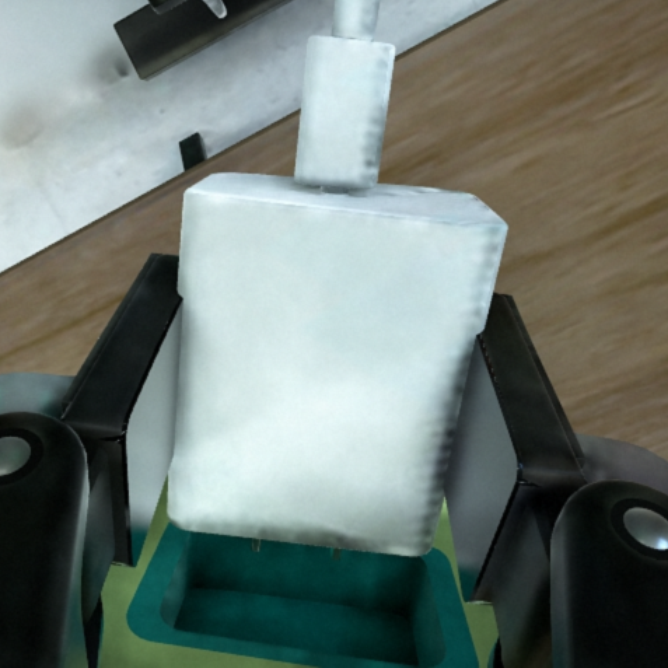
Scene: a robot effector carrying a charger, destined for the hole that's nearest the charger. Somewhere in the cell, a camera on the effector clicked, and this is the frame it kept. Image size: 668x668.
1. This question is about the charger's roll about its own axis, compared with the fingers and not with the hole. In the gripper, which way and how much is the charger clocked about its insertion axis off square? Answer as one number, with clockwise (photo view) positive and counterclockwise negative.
-2°
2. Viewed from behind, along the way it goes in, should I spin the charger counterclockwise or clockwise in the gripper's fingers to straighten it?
clockwise
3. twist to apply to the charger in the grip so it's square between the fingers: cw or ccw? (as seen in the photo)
cw
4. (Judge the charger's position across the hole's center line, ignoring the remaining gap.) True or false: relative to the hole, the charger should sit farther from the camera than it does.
False
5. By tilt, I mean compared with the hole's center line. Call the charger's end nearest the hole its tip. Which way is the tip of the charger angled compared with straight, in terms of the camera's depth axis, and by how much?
Away from the camera, 3°
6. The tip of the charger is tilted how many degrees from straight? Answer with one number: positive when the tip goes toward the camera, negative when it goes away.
-3°
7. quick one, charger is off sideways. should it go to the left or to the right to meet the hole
to the right
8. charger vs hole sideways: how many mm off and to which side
2.4 mm, left
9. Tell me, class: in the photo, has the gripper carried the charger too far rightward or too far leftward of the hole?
It has carried it too far leftward.
